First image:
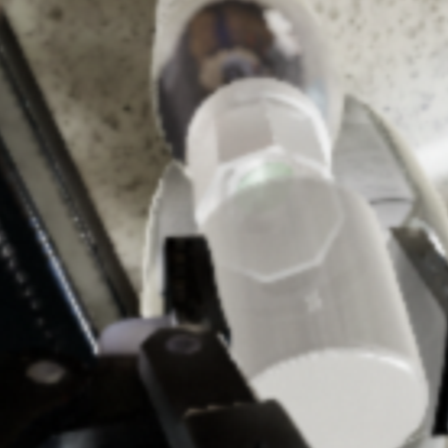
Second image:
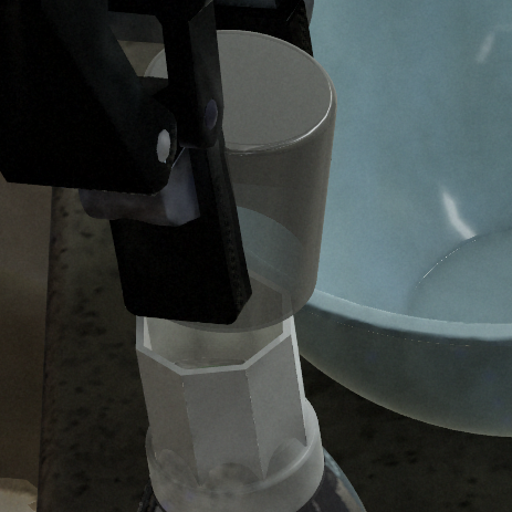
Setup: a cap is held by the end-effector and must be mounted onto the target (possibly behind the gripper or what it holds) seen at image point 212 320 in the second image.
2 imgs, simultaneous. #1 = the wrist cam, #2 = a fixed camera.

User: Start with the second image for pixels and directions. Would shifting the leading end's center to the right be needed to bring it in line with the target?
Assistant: No
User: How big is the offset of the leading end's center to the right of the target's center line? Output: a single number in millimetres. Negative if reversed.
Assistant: 2.5
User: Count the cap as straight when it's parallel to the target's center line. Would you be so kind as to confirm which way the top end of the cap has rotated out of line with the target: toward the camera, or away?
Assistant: Toward
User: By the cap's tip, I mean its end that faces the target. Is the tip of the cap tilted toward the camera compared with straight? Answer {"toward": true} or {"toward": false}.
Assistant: {"toward": false}
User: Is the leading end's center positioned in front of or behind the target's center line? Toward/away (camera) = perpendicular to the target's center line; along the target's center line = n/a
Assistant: Behind
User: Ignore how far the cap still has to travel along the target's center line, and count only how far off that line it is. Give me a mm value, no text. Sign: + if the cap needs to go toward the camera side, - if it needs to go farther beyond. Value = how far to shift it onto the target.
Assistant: 1.0
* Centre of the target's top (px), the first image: (270, 215)
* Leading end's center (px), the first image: (286, 252)
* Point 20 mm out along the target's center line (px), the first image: (280, 265)
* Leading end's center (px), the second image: (217, 264)
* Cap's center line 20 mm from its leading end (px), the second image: (229, 179)
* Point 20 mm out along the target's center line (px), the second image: (198, 236)
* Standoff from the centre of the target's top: 11.9 mm
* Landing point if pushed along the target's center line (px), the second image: (225, 314)
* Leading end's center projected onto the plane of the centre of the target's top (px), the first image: (280, 223)
